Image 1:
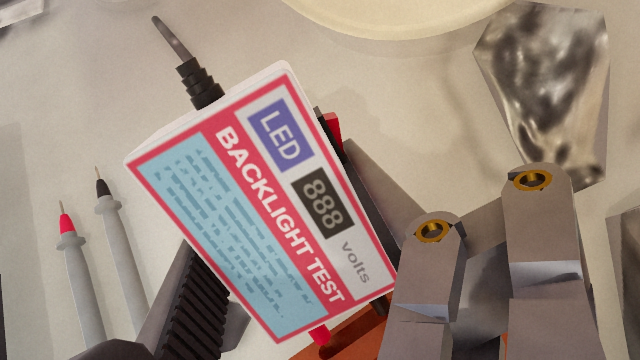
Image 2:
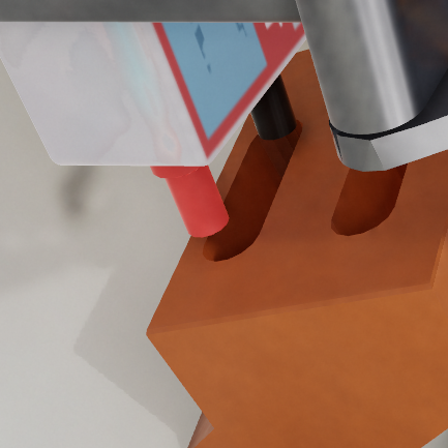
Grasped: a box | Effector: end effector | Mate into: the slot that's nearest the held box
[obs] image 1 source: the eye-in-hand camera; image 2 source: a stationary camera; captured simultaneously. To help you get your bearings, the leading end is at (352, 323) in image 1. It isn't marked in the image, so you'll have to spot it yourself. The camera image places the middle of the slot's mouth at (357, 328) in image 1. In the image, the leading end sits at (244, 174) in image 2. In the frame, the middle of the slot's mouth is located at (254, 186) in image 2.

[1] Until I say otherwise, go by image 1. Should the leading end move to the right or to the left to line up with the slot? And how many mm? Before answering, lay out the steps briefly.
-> Leading end at (352, 323), slot at (357, 328)
Gap along the axis ≈ 3.4 mm
Pushed straight in, it lands at (356, 328)
Its miss has a component of 0.8 px to the left
Scale that way ≈ 2.29 px/mm
Offset = 0.8 / 2.29 = 0.3 mm
Final answer: right, 0.3 mm
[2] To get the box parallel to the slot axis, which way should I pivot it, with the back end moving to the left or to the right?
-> left
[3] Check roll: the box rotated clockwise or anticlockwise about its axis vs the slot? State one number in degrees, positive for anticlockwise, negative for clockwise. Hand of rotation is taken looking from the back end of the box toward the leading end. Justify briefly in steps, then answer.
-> Across its leading end, its midline runs from (315, 341) to (391, 304)
Matched to the slot, that would run from (316, 346) to (389, 300)
So it's rolled about 9° clockwise
Final answer: -9
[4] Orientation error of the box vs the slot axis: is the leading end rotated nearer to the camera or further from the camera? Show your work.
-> If it were straight, the box would be seen about 54° from end-on
It's seen about 45° from end-on
Its back end leans 54 - 45 = 9° nearer to the camera, so its leading end points further from the camera
Final answer: further
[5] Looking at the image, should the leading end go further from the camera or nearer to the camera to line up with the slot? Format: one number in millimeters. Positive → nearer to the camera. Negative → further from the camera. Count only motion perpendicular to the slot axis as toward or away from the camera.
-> +0.4
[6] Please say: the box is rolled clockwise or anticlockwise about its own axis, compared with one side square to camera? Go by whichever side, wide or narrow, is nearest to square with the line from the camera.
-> clockwise
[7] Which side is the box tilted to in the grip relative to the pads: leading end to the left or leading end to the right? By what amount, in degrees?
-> 0°
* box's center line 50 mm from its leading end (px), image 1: (297, 241)
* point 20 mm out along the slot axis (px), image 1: (334, 295)
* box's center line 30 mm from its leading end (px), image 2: (190, 32)
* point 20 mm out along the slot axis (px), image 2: (204, 101)
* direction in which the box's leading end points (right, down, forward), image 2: [0.30, 0.75, 0.59]
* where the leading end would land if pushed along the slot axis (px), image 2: (252, 187)
